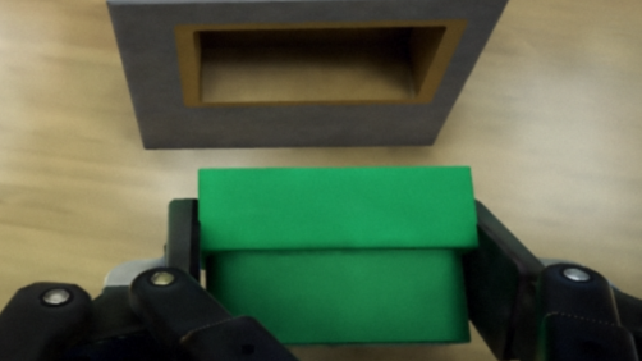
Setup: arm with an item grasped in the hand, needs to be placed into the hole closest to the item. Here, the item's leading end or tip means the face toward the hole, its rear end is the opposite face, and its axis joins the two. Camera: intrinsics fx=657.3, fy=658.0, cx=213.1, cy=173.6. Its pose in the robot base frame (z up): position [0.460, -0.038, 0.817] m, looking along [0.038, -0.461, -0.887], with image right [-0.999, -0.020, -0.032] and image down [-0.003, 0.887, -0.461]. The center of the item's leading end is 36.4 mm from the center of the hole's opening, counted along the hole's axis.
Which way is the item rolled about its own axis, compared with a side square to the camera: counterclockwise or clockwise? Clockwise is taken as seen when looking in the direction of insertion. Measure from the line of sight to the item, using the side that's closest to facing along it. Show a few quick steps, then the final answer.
Across its leading end, its midline runs from [198, 186] to [447, 183]
Square to the camera, that would run from [200, 192] to [454, 177]
So it's rolled about 11° clockwise
Answer: clockwise

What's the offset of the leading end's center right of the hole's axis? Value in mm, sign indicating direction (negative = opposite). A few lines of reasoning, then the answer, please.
Leading end at [323, 185], hole at [312, 67]
Gap along the axis ≈ 36.4 mm
Pushed straight in, it lands at [313, 67]
Its miss has a component of 1.0 px right
Scale that way ≈ 3.66 px/mm
Offset = 1.0 / 3.66 = 0.3 mm
Answer: +0.3

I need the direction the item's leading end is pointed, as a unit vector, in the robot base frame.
[0.03, -0.98, 0.19]

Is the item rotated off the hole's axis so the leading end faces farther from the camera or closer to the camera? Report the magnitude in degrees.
closer, 11°

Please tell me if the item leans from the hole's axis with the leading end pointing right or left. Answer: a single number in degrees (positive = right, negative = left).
+1

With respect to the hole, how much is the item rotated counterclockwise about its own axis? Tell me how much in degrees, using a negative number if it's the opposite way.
-3

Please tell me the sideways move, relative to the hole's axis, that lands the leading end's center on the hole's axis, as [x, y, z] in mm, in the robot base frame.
[0.3, 0.0, 0.0]

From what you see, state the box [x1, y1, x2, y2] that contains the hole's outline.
[192, 25, 447, 102]

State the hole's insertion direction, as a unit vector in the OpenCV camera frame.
[0.00, -0.89, 0.46]

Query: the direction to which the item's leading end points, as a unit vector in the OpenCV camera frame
[-0.01, -0.96, 0.28]

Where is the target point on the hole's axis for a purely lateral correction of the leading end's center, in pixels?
[322, 185]

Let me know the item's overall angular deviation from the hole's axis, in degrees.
11°
